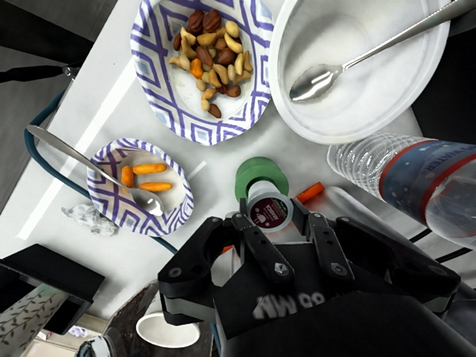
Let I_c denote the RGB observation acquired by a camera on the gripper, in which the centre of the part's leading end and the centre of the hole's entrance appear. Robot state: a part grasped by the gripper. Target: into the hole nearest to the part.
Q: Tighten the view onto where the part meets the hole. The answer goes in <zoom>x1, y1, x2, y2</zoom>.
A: <zoom>190, 160, 290, 260</zoom>
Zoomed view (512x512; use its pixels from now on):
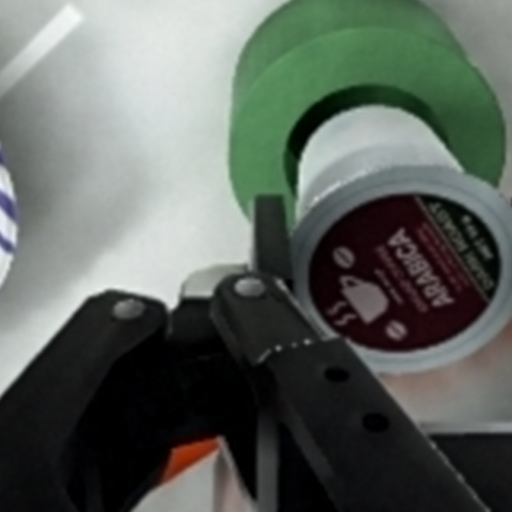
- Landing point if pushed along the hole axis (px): (366, 152)
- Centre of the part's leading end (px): (370, 169)
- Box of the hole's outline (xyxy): [283, 83, 449, 230]
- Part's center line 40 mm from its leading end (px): (399, 262)
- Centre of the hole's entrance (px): (366, 160)

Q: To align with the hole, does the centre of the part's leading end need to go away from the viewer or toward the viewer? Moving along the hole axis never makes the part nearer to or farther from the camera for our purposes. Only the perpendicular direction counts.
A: Away

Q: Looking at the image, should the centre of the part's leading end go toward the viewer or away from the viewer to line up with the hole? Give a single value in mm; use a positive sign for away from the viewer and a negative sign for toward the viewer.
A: 2.2
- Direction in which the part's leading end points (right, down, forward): [0.00, -0.39, 0.92]
